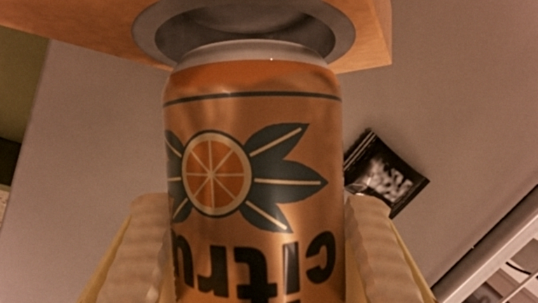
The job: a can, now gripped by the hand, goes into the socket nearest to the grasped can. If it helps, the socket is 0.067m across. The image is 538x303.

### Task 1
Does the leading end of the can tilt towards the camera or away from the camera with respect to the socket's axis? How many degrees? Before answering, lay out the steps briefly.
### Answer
Leading end at (252, 66)
50 mm back along its center line: (257, 195)
If it were straight, that would be at (255, 196)
The difference has a component of 0.6 px away from the camera
At about 0.58 px/mm, that's 0.6 / 0.58 = 1.0 mm
Its back end leans asin(1.0 / 50) = 1° that way, so its leading end points towards the camera
=> 1 degree towards
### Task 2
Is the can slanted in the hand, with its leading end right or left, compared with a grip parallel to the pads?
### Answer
Left
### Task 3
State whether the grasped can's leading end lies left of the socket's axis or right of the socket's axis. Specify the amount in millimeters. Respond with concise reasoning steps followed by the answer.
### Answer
Leading end at (252, 66), socket at (248, 52)
Gap along the axis ≈ 6.6 mm
Pushed straight in, it lands at (251, 48)
Its miss has a component of 3.6 px right
Scale that way ≈ 2.58 px/mm
Offset = 3.6 / 2.58 = 1.4 mm
=> 1.4 mm right
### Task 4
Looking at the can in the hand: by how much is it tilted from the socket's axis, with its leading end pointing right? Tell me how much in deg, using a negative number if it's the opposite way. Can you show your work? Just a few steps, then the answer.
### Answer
Leading end at (252, 66)
50 mm back along its center line: (257, 195)
If it were straight, that would be at (255, 196)
The difference has a component of 2.4 px right
At about 2.54 px/mm, that's 2.4 / 2.54 = 0.9 mm
Its back end leans asin(0.9 / 50) = 1° that way, so its leading end points left
=> -1
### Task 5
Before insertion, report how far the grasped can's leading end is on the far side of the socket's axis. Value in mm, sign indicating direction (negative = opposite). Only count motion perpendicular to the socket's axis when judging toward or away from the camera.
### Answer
-3.9
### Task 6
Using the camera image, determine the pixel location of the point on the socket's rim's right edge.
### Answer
(330, 52)
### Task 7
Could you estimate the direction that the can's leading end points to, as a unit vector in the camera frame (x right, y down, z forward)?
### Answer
[-0.04, -1.00, -0.07]
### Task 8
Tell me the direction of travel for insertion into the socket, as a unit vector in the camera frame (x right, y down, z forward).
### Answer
[-0.02, -1.00, -0.04]
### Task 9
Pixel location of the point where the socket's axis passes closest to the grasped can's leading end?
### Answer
(248, 69)
